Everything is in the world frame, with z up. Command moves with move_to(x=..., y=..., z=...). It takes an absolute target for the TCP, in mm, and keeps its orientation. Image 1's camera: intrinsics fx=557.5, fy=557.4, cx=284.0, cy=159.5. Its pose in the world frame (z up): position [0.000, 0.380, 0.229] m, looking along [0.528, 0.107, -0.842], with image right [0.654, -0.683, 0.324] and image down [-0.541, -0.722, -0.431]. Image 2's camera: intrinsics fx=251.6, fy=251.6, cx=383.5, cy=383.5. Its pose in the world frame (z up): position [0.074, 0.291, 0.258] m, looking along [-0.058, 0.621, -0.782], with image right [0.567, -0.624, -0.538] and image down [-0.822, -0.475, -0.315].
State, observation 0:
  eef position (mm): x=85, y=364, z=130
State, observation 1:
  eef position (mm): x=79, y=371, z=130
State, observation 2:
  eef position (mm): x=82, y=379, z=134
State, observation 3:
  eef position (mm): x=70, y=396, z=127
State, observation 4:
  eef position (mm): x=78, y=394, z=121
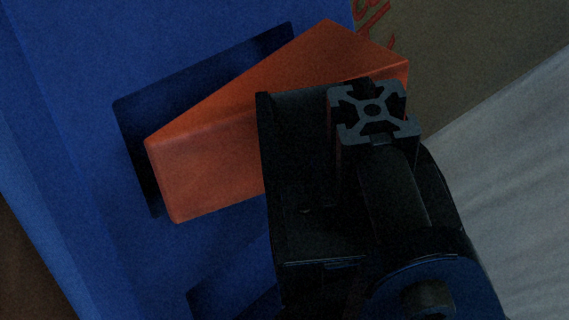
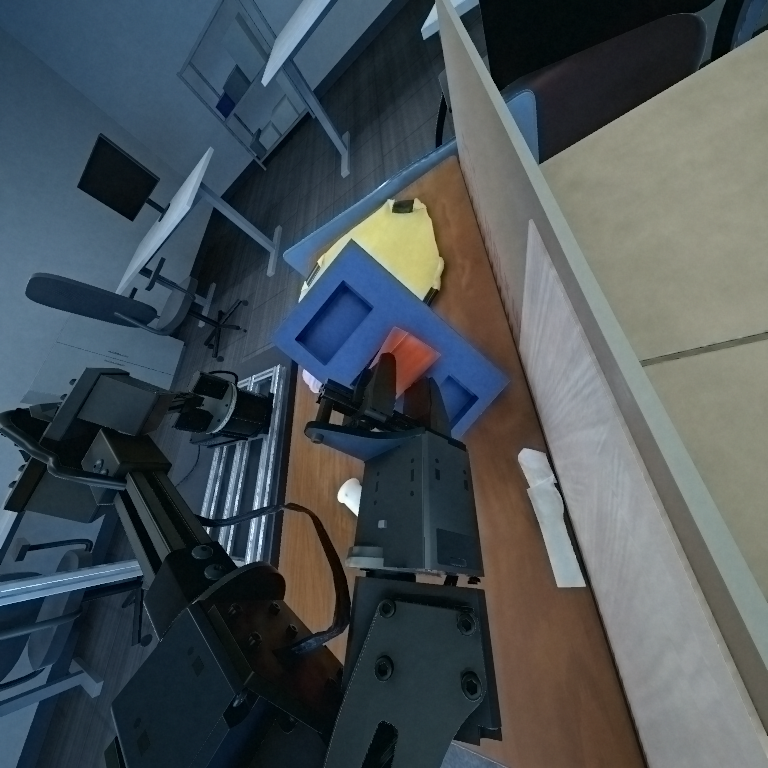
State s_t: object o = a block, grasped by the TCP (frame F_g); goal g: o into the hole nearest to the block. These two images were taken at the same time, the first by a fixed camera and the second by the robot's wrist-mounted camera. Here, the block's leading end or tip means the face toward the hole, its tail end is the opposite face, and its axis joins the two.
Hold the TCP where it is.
move_to(x=78, y=394, z=121)
